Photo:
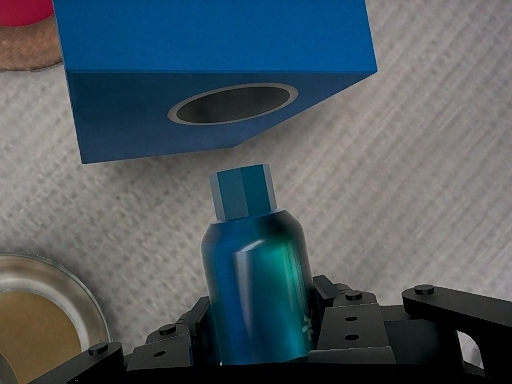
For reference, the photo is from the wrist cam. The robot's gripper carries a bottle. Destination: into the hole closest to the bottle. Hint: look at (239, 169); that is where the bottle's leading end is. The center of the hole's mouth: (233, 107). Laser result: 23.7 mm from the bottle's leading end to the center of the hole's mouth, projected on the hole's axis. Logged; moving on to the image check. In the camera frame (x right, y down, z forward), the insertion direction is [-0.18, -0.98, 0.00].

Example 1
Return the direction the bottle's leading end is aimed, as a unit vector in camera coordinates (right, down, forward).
[-0.18, -0.98, -0.01]
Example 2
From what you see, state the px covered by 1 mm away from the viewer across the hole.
0.7
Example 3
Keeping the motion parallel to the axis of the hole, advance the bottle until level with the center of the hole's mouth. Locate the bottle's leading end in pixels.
(227, 108)
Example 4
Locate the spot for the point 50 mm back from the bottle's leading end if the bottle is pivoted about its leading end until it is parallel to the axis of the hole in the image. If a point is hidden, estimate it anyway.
(263, 298)
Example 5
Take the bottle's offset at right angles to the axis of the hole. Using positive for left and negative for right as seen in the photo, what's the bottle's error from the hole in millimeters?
+2.4 mm
